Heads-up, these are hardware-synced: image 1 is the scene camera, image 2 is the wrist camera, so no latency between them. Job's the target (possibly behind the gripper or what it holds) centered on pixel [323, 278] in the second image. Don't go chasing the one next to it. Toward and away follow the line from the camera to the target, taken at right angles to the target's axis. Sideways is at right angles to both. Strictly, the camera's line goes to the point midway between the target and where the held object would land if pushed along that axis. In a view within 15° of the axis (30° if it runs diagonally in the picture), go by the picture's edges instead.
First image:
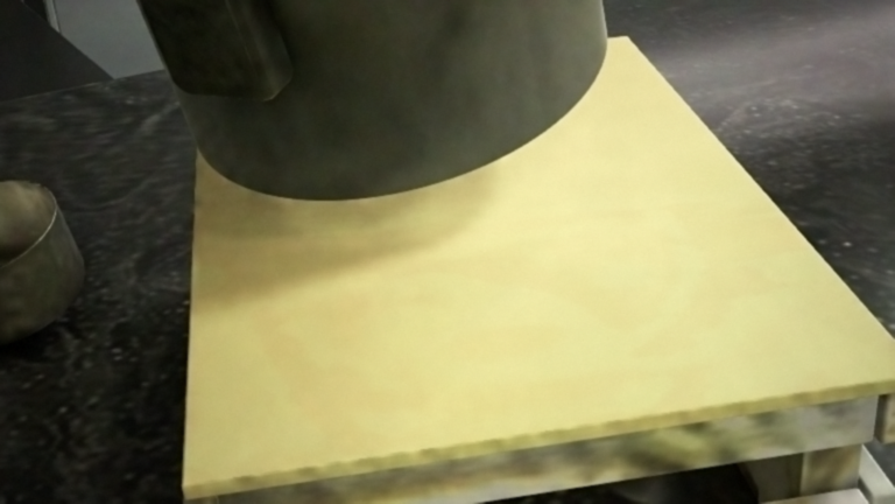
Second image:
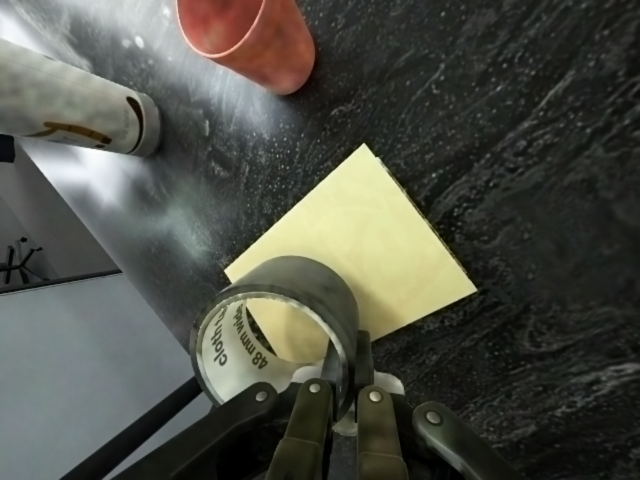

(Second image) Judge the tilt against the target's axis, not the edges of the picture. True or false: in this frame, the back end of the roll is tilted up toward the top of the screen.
False

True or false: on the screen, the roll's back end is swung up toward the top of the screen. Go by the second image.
False

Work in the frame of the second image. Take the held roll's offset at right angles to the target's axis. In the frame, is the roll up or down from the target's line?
It's down from the line in the frame.

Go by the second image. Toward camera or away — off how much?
26 mm away from the camera.

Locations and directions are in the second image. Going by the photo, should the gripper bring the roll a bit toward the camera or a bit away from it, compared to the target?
A bit toward the camera, 26 mm.

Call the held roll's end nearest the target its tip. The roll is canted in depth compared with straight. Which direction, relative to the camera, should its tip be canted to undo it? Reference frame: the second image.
Toward the camera
